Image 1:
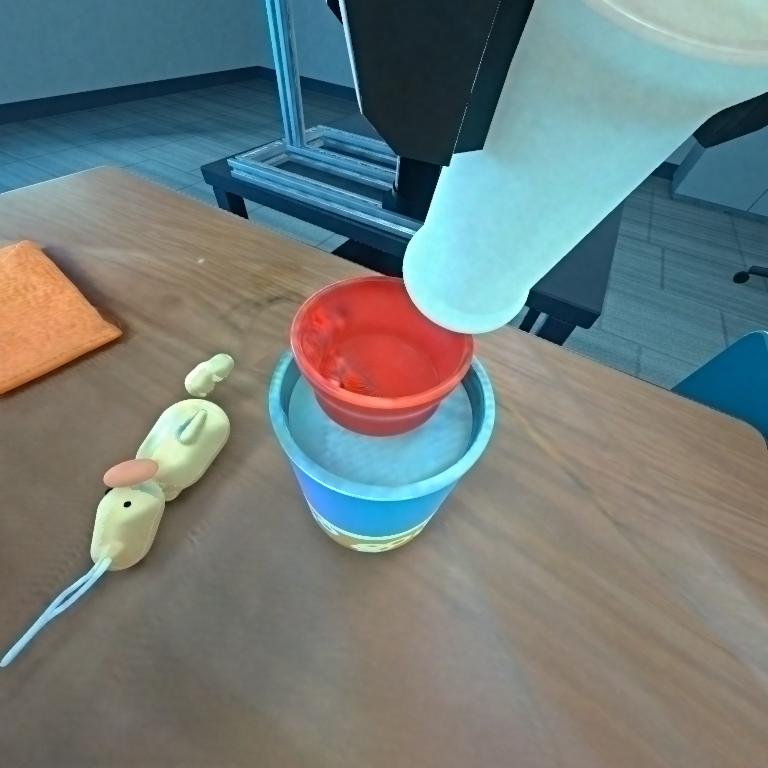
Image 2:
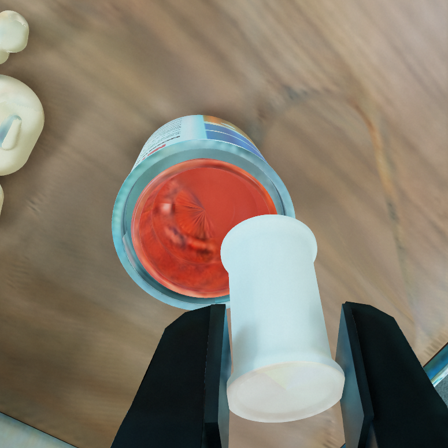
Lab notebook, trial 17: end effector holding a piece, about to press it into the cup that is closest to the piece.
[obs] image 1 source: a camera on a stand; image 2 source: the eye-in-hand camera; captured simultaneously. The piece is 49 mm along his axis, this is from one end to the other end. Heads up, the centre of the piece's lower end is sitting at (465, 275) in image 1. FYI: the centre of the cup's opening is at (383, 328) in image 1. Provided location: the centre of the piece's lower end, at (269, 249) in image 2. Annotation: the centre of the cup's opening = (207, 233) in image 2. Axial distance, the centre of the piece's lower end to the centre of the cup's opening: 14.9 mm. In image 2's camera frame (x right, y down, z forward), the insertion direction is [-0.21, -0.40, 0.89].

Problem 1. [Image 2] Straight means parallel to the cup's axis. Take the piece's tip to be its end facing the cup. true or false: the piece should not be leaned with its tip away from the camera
false
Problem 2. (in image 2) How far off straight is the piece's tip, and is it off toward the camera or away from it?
23°, toward the camera
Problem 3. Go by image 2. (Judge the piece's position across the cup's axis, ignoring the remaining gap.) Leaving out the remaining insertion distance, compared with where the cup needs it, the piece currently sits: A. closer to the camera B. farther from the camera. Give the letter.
B
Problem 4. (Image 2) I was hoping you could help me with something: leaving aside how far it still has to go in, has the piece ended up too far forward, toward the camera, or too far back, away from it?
back
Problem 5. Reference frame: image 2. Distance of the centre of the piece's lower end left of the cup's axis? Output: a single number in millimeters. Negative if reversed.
-17
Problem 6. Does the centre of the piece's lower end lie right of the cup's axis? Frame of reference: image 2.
yes
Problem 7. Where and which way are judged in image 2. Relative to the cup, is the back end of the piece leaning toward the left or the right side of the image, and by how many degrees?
Toward the left side, 7 degrees
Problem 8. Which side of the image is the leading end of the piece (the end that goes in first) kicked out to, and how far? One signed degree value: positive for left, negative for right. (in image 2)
-7°
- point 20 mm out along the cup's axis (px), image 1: (390, 257)
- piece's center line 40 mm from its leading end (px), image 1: (598, 62)
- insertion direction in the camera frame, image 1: [-0.07, 0.60, 0.80]
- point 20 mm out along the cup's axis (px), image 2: (209, 256)
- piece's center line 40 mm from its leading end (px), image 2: (282, 362)
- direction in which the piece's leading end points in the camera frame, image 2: [-0.13, -0.74, 0.67]
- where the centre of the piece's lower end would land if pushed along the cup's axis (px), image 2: (262, 233)
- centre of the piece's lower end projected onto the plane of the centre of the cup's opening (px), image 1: (449, 324)
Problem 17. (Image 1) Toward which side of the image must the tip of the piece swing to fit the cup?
Right
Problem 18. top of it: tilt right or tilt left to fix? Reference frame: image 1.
left
